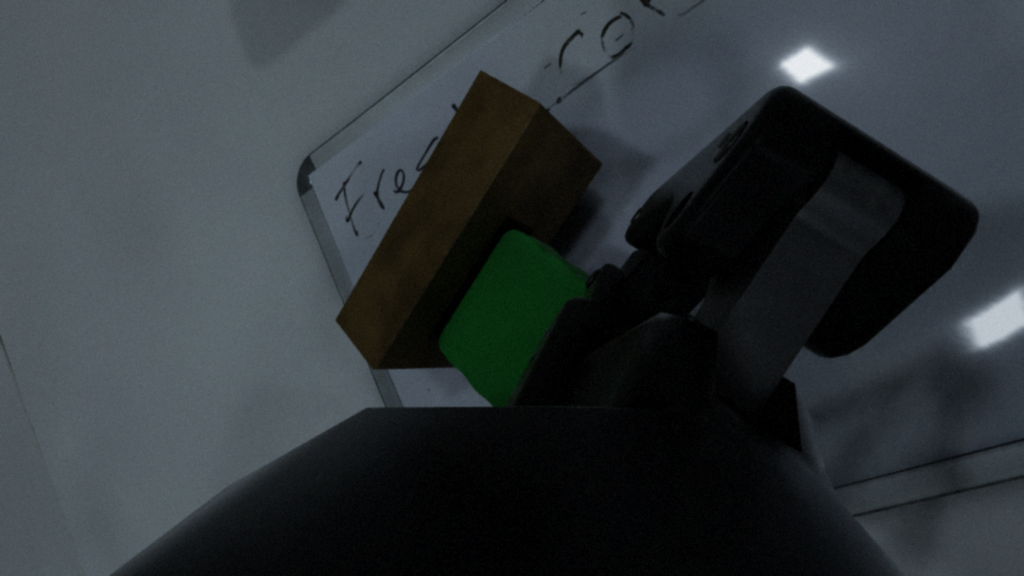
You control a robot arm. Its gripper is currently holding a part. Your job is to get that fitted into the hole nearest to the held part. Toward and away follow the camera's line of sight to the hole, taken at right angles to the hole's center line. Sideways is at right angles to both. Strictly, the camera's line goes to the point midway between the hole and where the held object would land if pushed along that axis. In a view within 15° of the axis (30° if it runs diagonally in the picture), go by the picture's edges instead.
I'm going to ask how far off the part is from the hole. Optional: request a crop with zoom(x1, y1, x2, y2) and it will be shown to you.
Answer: zoom(410, 150, 630, 370)
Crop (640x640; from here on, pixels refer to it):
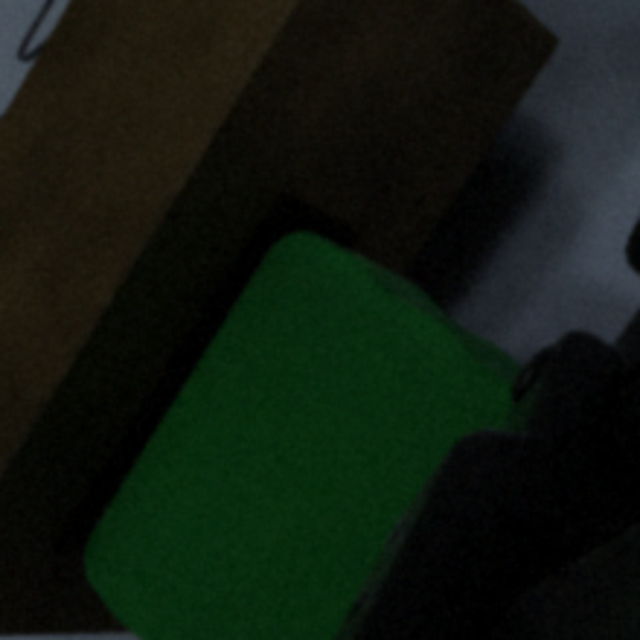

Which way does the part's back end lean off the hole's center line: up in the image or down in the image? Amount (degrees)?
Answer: 0°

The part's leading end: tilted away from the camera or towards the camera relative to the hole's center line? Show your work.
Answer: Leading end at [221, 406]
30 mm back along its center line: [366, 539]
If it were straight, that would be at [371, 544]
The difference has a component of 6.3 px towards the camera
At about 3.23 px/mm, that's 6.3 / 3.23 = 2.0 mm
Its back end leans asin(2.0 / 30) = 4° that way, so its leading end points away from the camera
So: away

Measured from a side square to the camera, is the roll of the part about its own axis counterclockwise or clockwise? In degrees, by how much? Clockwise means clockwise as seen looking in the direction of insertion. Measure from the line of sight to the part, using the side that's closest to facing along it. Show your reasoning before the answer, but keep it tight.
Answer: Across its leading end, its midline runs from [126, 555] to [322, 248]
Square to the camera, that would run from [93, 545] to [348, 269]
So it's rolled about 17° counterclockwise
So: counterclockwise, 17°
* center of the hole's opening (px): [209, 389]
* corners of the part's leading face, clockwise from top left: [278, 226], [363, 266], [173, 560], [75, 550]
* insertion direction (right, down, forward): [-0.65, -0.57, 0.50]
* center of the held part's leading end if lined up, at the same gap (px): [223, 402]
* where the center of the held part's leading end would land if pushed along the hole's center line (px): [206, 392]
